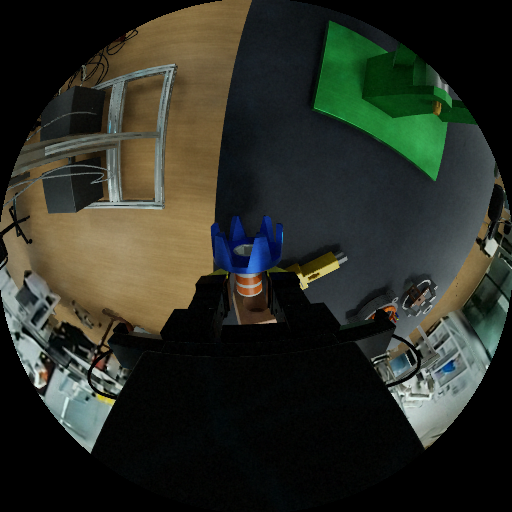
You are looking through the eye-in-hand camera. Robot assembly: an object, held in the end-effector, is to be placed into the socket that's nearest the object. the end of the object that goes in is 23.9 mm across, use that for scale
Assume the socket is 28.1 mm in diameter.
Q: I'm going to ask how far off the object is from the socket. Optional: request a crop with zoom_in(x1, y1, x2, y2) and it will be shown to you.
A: zoom_in(170, 200, 300, 330)
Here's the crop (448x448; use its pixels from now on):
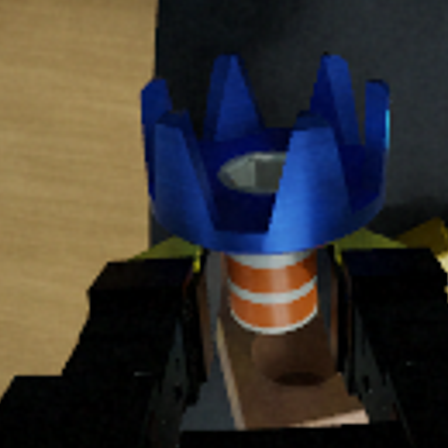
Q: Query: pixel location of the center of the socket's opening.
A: (299, 349)
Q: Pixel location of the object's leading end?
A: (274, 305)
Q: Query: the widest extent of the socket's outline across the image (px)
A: 96
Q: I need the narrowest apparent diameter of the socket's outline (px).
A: 71
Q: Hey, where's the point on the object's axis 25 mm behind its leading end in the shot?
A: (269, 228)
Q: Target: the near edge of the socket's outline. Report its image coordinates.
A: (301, 387)
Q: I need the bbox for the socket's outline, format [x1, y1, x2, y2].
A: [251, 316, 347, 387]
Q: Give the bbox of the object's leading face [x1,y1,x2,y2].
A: [231, 280, 317, 333]
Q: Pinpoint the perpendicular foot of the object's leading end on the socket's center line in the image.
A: (299, 308)
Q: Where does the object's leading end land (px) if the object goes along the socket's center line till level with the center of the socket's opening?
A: (276, 346)
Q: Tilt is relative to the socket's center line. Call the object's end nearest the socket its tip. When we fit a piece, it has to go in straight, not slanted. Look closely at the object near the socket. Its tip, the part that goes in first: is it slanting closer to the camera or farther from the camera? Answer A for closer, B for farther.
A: A
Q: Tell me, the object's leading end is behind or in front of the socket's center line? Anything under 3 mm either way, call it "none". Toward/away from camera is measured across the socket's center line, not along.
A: none
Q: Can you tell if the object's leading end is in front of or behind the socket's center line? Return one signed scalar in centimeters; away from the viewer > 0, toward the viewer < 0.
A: 0.15
